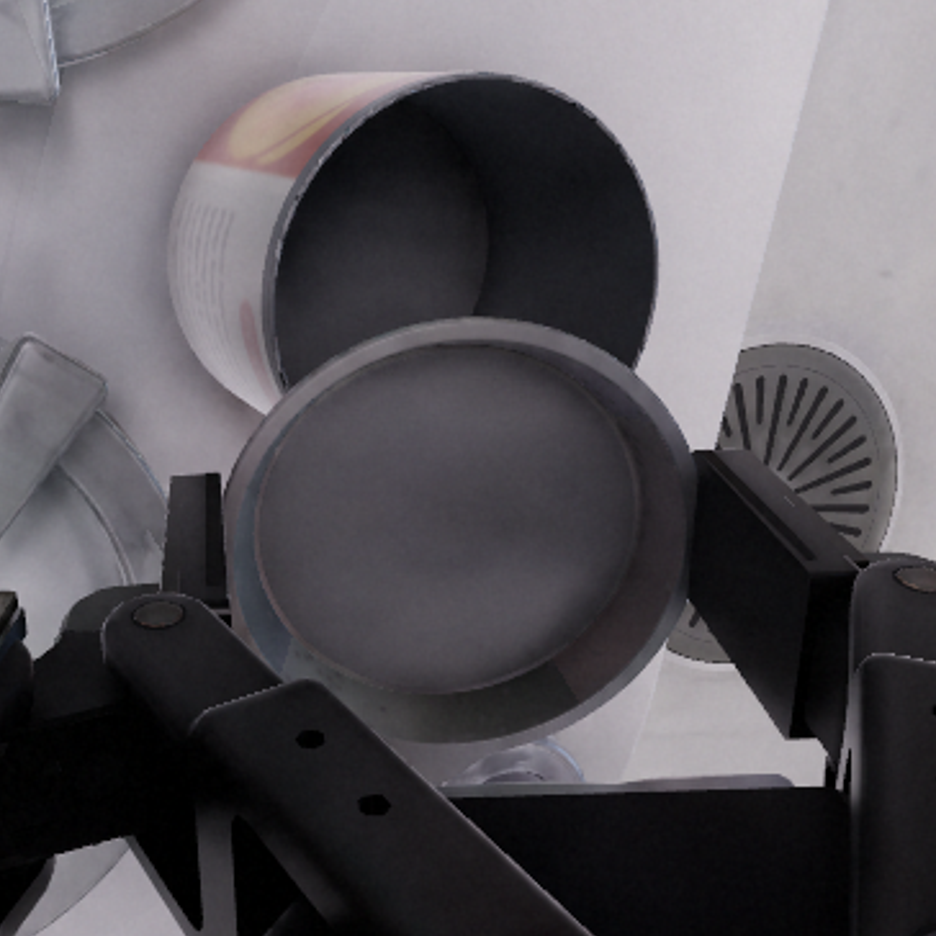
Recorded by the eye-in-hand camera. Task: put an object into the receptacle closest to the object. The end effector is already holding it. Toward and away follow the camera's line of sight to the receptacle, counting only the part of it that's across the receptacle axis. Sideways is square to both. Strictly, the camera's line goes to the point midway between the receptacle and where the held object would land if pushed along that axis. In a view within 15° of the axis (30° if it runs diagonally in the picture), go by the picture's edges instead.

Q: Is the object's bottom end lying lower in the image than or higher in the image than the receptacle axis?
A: lower
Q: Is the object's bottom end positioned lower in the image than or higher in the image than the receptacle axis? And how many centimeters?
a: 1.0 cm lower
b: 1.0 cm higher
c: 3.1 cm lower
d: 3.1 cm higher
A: c
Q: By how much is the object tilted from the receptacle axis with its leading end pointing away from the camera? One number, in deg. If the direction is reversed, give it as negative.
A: 10
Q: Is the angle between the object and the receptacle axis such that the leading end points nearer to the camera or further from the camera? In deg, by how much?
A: 10° further
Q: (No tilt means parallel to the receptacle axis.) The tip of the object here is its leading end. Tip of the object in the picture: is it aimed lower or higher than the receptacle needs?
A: higher
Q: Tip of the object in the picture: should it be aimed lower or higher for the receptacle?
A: lower
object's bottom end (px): (444, 525)
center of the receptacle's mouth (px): (472, 294)
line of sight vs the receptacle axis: 29°
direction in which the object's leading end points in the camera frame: [-0.01, -0.35, 0.94]
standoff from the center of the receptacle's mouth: 1.0 cm
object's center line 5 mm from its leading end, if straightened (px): (461, 536)
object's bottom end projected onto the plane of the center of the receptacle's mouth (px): (414, 503)
